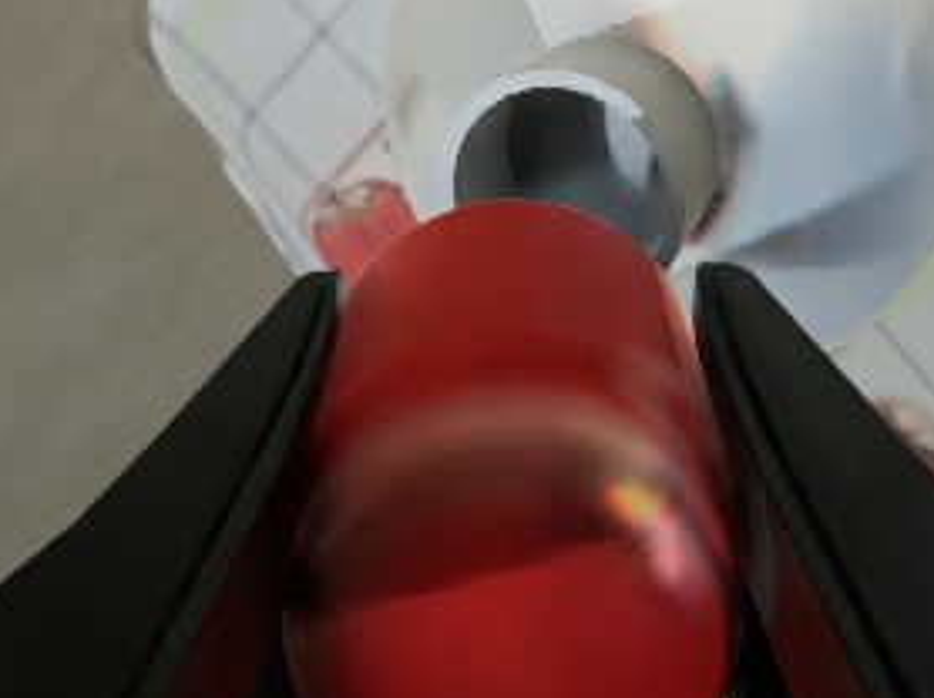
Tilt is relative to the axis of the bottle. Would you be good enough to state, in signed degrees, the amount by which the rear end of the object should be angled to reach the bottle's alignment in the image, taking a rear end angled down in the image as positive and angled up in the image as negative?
-4°
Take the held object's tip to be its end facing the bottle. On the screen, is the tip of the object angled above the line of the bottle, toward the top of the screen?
Yes
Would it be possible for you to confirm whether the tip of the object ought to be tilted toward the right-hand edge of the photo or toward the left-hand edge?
It ought to be tilted toward the right-hand edge.
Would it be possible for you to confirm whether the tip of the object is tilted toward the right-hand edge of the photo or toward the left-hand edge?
It is tilted toward the left-hand edge.
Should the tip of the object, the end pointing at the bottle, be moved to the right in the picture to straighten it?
Yes
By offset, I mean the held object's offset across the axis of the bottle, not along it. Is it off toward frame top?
No
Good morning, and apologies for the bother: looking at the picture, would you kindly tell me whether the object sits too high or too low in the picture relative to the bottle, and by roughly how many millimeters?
Too low, by 9.7 mm
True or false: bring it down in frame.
False
